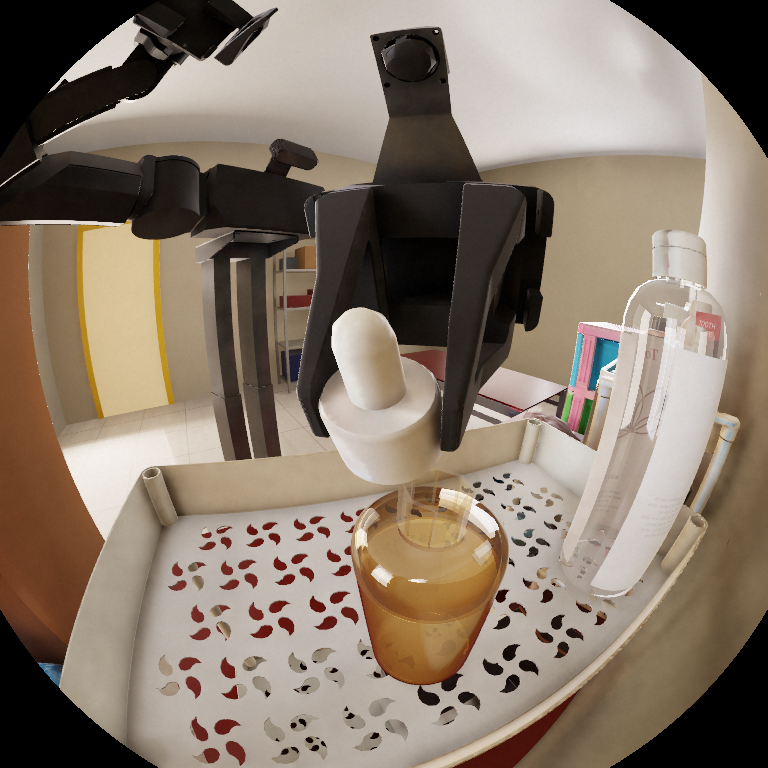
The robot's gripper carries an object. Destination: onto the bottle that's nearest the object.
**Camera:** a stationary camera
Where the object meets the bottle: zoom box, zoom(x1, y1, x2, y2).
zoom(210, 240, 590, 620)
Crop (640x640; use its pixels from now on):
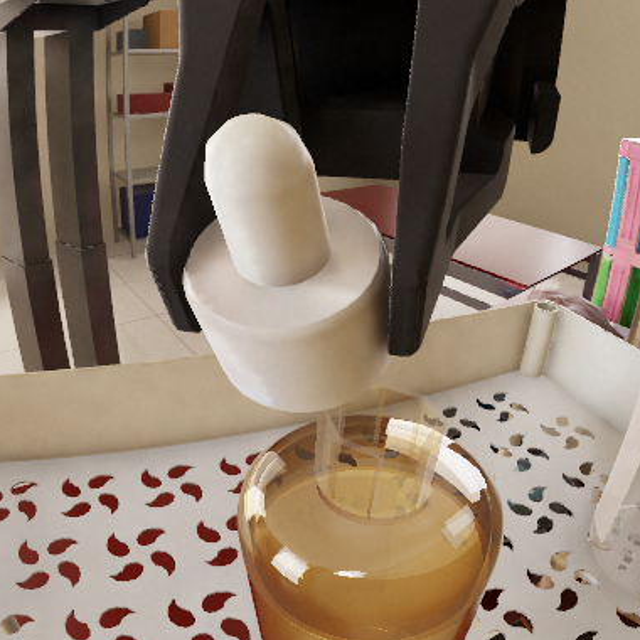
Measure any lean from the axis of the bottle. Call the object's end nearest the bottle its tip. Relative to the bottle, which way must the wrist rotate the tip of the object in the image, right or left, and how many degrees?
Left, 3.8 degrees
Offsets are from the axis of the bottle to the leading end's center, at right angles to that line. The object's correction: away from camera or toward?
Away from the camera.
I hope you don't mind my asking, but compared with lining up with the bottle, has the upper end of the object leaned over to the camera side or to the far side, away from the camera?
Camera side
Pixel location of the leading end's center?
(305, 334)
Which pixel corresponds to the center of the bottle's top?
(382, 416)
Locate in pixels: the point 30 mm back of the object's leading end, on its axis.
(278, 144)
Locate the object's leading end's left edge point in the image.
(219, 330)
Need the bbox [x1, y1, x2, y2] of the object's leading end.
[217, 270, 395, 412]
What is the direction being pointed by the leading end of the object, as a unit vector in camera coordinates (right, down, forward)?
[0.10, 0.74, 0.67]
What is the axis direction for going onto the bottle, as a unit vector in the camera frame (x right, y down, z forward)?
[-0.02, 0.95, 0.31]
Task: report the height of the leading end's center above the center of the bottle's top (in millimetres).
15 mm
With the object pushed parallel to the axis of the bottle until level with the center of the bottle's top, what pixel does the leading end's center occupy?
(302, 422)
